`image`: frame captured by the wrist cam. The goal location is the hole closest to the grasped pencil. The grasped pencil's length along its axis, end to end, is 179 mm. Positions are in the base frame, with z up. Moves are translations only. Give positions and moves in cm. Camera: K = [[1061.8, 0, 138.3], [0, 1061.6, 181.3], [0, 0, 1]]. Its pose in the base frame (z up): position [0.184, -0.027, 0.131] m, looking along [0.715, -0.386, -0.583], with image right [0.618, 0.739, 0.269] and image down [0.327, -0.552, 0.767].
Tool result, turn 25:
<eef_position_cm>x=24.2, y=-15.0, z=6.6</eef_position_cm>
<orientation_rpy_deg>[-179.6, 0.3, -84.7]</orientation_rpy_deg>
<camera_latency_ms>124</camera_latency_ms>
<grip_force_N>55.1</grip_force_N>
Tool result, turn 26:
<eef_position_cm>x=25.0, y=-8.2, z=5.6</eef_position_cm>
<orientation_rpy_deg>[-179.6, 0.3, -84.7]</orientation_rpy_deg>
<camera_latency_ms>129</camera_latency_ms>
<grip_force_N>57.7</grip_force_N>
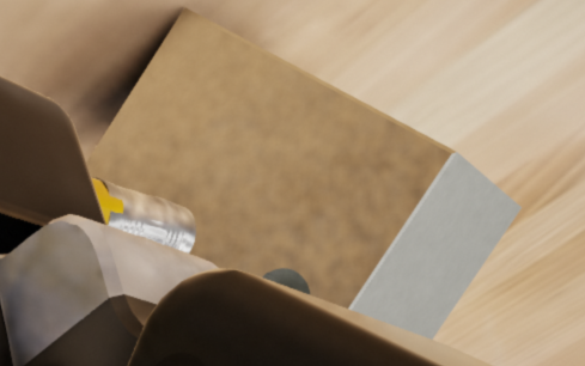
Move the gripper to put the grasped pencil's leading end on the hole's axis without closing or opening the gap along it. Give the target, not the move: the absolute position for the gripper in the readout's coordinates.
x=25.0, y=-8.5, z=5.6

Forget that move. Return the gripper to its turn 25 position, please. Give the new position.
x=24.2, y=-15.0, z=6.6
